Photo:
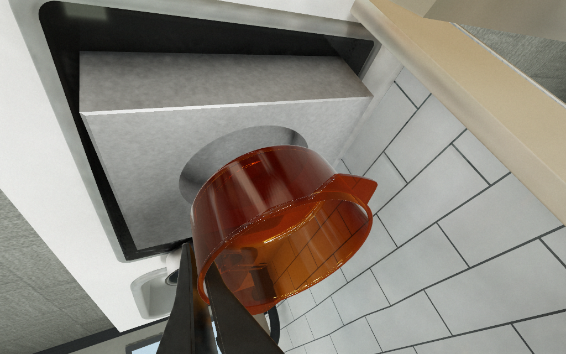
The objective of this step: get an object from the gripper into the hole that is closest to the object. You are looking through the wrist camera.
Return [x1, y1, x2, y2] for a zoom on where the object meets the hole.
[20, 0, 360, 340]
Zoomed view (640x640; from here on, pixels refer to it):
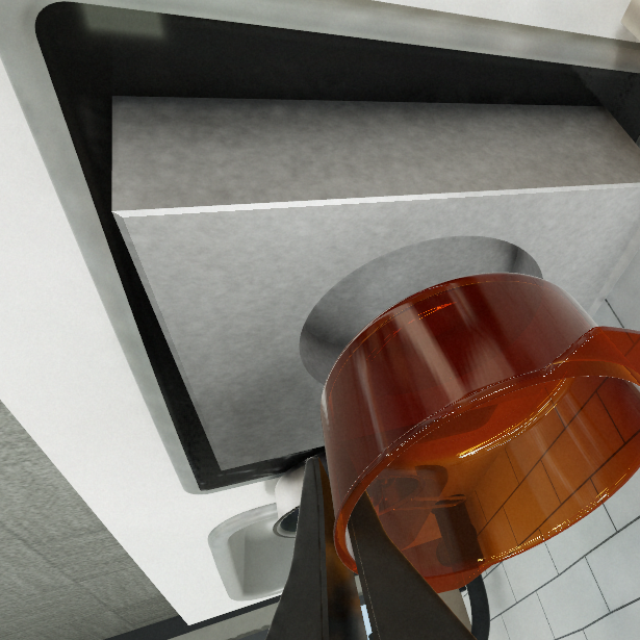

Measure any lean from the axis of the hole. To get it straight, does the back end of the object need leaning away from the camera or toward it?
Away from the camera

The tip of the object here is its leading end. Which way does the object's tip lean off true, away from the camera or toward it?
Away

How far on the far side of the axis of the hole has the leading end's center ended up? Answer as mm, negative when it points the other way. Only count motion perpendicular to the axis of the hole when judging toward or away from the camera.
-13.3

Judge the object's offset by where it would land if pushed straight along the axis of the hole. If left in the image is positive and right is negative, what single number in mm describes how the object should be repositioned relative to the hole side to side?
+3.3 mm

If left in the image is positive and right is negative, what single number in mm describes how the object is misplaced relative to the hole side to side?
-3.3 mm
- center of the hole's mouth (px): (430,328)
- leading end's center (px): (461,378)
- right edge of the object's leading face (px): (580,326)
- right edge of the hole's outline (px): (543,284)
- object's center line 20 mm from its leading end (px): (486,432)
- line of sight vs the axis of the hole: 57°
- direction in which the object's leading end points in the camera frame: [-0.38, -0.66, 0.65]
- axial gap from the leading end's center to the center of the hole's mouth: 29.0 mm
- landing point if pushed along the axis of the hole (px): (431,303)
